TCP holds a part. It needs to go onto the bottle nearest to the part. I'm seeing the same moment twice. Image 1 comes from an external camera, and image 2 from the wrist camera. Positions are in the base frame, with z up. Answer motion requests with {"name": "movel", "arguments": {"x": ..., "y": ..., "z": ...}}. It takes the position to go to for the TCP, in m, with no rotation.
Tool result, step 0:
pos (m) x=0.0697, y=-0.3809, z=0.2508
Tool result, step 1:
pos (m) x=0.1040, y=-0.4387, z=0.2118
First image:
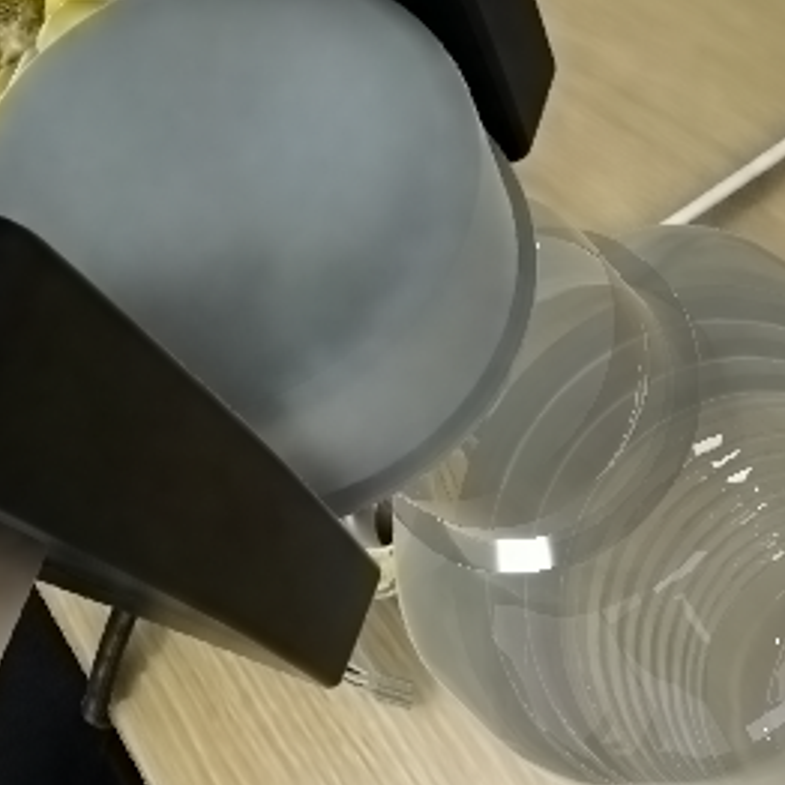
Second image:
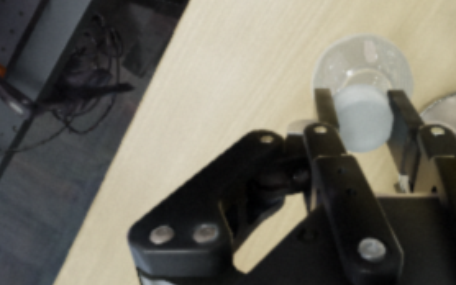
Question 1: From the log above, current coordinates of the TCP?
x=0.1040, y=-0.4387, z=0.2118
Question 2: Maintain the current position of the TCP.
{"name": "movel", "arguments": {"x": 0.1040, "y": -0.4387, "z": 0.2118}}
